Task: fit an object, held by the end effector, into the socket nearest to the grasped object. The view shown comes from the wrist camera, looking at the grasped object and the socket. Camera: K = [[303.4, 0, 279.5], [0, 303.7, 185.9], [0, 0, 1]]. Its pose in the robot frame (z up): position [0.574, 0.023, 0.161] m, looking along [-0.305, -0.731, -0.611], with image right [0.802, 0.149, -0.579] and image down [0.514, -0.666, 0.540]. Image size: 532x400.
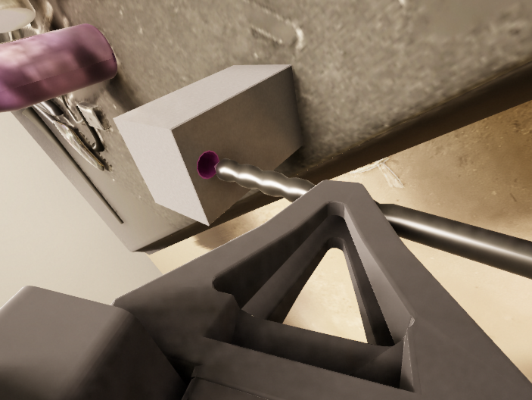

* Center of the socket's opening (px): (208, 164)
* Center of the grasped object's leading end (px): (214, 166)
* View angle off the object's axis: 48.8°
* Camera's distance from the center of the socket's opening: 13.9 cm
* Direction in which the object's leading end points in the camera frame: [-0.84, -0.25, 0.48]
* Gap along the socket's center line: 0.05 cm
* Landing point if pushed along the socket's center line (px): (213, 165)
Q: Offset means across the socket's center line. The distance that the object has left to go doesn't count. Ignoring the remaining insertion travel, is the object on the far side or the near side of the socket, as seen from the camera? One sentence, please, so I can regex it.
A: It is on the far side.
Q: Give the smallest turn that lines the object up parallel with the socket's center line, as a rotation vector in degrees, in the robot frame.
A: [1, -3, 5]
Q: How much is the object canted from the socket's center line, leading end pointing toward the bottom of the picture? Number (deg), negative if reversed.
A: -1.2
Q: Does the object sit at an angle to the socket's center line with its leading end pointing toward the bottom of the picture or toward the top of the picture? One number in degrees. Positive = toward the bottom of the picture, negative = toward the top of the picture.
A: -1.2
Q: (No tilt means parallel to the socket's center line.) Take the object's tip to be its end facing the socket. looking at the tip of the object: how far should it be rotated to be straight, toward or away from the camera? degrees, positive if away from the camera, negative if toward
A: +5.8°
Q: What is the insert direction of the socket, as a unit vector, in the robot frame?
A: [-0.92, -0.38, 0.00]
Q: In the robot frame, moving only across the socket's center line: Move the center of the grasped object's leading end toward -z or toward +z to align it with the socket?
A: +z
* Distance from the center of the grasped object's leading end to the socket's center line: 0.30 cm
